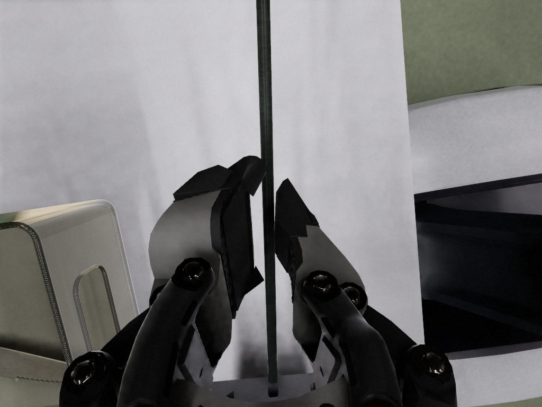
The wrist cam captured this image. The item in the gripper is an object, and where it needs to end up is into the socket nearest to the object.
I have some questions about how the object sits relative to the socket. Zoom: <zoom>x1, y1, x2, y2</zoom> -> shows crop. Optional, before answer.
<zoom>200, 307, 300, 407</zoom>
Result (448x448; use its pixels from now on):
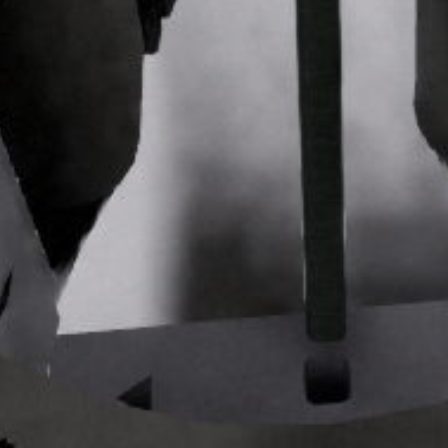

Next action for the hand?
Tilt the object's tail end 4.4° toward the viewer, pivoting on its leading end. Turn it 3.0° anticlockwise, as seen from its tail end. Shift the object 6 mm toward the viewer. Then push it straight in.
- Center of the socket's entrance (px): [327, 379]
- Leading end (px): [326, 326]
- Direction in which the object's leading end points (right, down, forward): [0.02, 0.88, 0.47]

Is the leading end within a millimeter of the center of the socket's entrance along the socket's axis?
Yes
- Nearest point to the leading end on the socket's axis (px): [327, 376]
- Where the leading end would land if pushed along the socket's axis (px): [326, 329]
